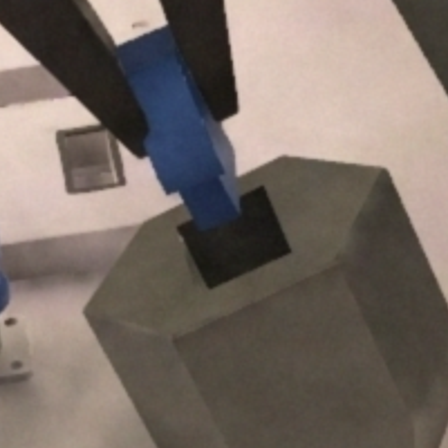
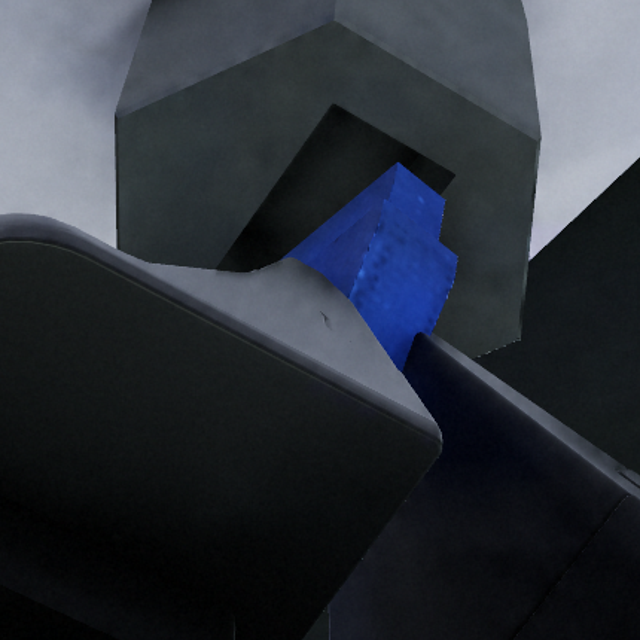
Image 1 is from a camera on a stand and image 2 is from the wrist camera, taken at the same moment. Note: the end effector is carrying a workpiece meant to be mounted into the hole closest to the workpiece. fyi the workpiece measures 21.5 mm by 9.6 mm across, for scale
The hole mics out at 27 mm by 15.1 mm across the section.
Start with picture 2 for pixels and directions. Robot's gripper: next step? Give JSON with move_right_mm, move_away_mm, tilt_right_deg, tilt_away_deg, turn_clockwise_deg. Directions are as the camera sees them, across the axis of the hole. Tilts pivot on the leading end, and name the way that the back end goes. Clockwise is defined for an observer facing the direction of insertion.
{"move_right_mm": -3.6, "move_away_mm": 4.1, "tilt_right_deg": 5, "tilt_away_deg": -8, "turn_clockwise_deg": -10}
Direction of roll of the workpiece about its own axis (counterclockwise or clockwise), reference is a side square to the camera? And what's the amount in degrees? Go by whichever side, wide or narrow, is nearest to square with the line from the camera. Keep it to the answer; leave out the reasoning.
clockwise, 32°
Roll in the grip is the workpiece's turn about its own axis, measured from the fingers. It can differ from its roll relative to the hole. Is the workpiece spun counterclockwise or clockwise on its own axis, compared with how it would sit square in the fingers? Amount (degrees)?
clockwise, 10°
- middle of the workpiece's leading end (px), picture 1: (217, 189)
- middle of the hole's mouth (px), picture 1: (231, 238)
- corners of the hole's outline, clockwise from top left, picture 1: (176, 226), (263, 185), (292, 252), (196, 297)
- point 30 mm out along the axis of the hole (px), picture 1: (145, 66)
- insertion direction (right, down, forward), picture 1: [0.45, 0.81, 0.38]
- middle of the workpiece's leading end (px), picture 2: (359, 231)
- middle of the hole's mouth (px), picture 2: (324, 233)
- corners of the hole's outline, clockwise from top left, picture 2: (333, 102), (456, 174), (317, 355), (197, 291)
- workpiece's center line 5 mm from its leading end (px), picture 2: (353, 262)
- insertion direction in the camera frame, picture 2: [-0.04, -0.45, 0.89]
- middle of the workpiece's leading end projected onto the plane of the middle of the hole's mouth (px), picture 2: (361, 202)
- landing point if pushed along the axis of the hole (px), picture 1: (233, 222)
